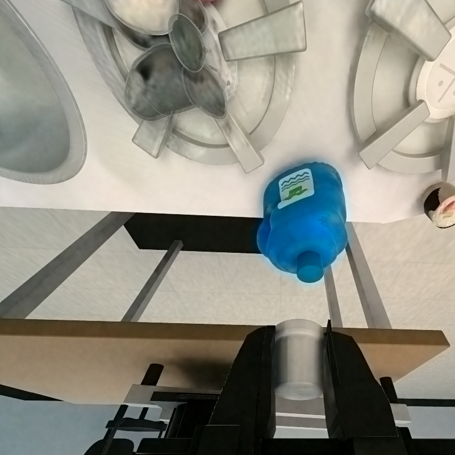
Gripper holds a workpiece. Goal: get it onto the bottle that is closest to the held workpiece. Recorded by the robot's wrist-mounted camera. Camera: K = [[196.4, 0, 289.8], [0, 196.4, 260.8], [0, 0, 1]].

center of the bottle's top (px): [310, 275]
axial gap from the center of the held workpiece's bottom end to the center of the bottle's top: 32.9 mm
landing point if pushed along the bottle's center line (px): [296, 279]
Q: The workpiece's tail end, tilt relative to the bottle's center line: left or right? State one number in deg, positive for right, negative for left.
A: -1
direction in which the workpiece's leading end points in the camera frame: [0.02, -0.64, 0.77]
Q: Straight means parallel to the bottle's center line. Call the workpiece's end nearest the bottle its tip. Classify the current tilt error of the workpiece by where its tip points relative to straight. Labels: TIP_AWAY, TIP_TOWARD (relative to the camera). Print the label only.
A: TIP_AWAY
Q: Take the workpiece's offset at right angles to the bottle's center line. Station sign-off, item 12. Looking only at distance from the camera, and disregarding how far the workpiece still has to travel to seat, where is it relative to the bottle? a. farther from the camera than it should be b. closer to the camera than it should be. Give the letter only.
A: a
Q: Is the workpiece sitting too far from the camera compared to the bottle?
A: Yes
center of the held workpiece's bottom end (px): [298, 333]
